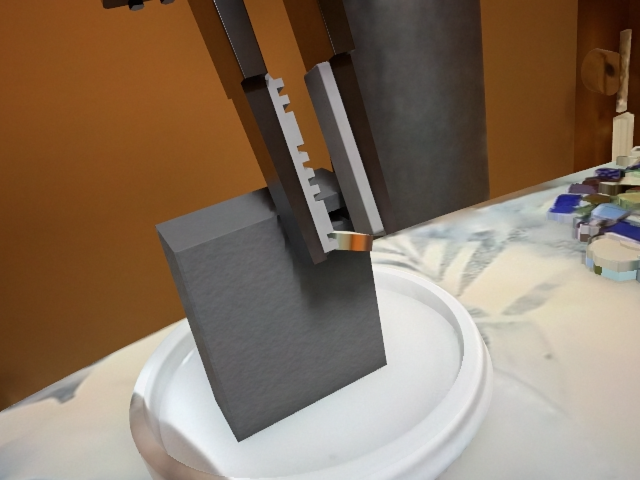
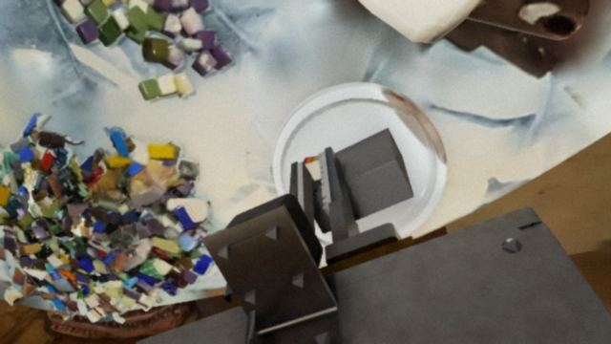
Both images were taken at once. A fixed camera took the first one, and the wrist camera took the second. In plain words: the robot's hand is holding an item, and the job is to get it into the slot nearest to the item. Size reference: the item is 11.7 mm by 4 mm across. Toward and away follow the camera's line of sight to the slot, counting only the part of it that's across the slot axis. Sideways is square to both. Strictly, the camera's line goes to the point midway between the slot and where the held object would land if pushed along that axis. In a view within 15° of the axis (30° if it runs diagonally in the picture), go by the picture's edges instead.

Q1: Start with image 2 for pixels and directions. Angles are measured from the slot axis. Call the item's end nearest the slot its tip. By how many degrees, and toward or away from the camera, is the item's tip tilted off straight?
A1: 17 degrees, away from the camera.

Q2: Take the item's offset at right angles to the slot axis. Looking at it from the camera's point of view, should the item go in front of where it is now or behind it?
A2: front

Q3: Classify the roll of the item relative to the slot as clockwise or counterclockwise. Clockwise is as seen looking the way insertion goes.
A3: Clockwise

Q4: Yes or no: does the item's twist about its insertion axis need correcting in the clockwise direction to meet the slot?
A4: No

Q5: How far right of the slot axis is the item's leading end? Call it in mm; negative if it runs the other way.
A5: 3

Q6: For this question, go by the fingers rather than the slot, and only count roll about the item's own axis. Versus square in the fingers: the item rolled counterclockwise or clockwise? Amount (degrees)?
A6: Clockwise, 23°
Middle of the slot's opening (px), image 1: (329, 220)
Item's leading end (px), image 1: (331, 237)
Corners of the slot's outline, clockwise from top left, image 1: (307, 220), (347, 205), (349, 220), (311, 235)
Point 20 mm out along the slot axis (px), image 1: (368, 243)
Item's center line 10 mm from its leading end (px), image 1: (344, 240)
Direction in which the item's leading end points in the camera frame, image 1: [-0.33, -0.08, 0.94]
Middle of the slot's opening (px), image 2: (323, 187)
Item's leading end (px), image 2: (323, 177)
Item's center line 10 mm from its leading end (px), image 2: (316, 164)
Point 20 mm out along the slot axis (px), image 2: (305, 156)
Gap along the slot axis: 4 mm
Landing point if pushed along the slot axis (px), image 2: (327, 183)
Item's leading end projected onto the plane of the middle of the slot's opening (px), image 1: (324, 233)

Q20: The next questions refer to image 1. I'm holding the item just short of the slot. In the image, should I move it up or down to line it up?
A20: up

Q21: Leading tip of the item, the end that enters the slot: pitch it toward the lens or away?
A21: Toward the lens
